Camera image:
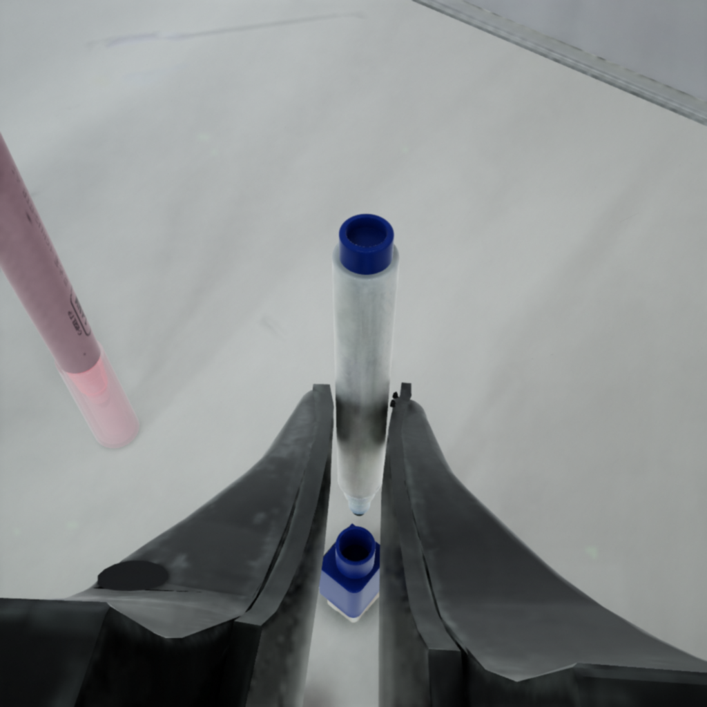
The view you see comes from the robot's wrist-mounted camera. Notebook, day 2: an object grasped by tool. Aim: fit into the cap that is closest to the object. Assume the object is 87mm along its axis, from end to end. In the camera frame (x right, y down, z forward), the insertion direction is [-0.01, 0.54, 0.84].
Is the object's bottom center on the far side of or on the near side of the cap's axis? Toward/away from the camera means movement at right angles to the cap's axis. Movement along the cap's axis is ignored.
Far side
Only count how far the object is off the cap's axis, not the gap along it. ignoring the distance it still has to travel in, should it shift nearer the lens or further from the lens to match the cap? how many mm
nearer the lens, 6.0 mm
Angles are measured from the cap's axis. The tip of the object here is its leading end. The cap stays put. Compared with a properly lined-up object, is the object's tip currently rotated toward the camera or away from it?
The tip is rotated 3.8° toward the camera.
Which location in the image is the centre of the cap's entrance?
(355, 544)
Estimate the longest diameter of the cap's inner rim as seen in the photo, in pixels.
33
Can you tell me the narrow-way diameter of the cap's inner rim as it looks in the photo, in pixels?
32
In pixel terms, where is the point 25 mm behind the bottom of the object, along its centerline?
(360, 456)
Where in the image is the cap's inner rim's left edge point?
(338, 544)
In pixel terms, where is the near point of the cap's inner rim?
(354, 561)
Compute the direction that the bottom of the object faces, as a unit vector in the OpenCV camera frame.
[-0.01, 0.60, 0.80]
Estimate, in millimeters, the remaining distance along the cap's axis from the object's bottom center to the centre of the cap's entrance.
4.6 mm
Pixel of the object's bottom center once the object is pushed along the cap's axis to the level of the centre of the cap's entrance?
(358, 519)
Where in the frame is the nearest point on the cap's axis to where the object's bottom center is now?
(355, 537)
